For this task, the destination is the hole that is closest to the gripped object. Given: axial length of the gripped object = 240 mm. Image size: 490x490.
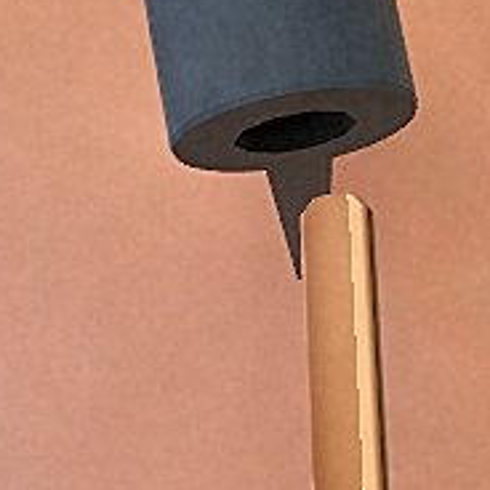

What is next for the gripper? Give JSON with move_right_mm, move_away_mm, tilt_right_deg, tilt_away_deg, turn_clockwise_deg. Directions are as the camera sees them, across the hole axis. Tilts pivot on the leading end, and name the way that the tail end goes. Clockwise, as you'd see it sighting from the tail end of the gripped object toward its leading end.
{"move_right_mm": -2.1, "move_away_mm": 6.8, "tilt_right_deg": 8, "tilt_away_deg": 7, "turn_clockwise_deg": 0}
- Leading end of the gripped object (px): [336, 203]
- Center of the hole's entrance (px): [295, 132]
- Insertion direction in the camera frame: [-0.19, -0.96, 0.20]
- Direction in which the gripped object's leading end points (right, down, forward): [-0.05, -0.95, 0.32]
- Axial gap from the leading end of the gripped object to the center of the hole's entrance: 8.3 mm
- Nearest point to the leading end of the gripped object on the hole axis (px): [314, 227]
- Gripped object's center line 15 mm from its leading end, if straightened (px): [374, 392]
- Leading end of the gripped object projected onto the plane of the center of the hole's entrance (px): [316, 103]
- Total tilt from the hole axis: 10°
